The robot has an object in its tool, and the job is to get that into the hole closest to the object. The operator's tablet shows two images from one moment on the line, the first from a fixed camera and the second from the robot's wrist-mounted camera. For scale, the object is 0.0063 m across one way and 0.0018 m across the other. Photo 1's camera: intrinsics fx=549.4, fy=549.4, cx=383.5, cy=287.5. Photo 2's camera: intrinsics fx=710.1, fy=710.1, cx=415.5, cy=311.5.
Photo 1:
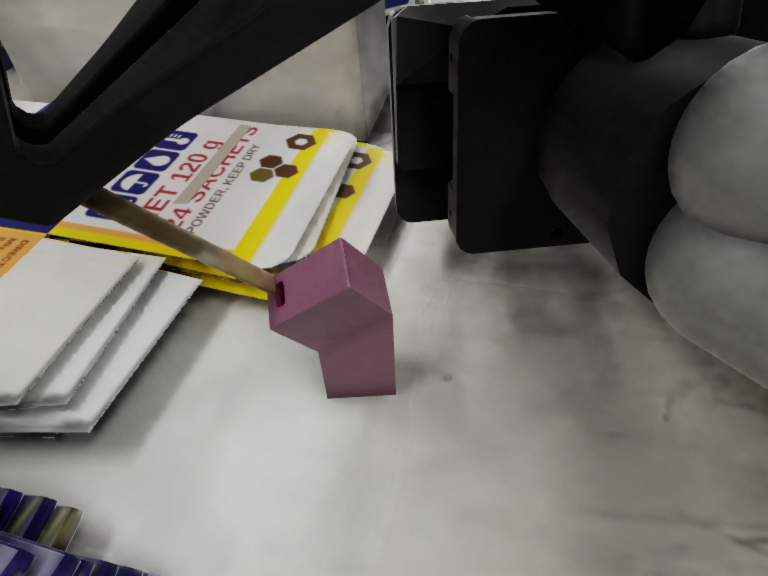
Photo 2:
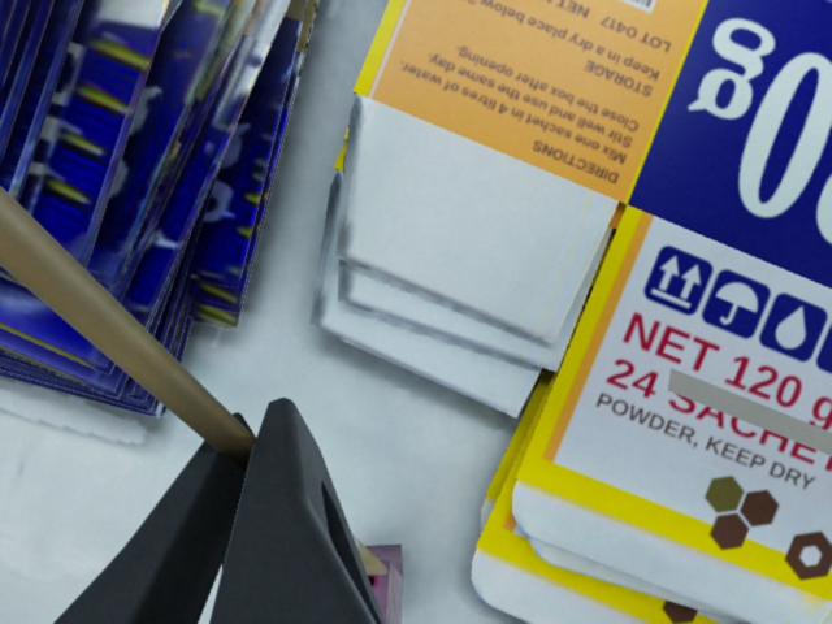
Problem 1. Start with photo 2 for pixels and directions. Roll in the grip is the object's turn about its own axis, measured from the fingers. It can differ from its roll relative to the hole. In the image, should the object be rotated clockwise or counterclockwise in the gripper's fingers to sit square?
counterclockwise
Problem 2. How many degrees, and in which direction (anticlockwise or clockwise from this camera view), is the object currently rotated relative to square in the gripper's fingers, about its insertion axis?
16°, clockwise
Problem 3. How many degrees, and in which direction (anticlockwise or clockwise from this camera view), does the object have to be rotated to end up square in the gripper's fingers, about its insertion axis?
16°, anticlockwise
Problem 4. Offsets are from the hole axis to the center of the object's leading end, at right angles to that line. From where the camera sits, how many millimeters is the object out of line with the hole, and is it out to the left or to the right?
3.8 mm, to the right
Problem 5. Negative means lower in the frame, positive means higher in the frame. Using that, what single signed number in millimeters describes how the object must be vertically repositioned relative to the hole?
-1.6 mm
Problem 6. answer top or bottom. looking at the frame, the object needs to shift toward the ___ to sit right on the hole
bottom
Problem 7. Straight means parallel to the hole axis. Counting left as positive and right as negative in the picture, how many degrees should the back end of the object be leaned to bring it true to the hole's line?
-3°
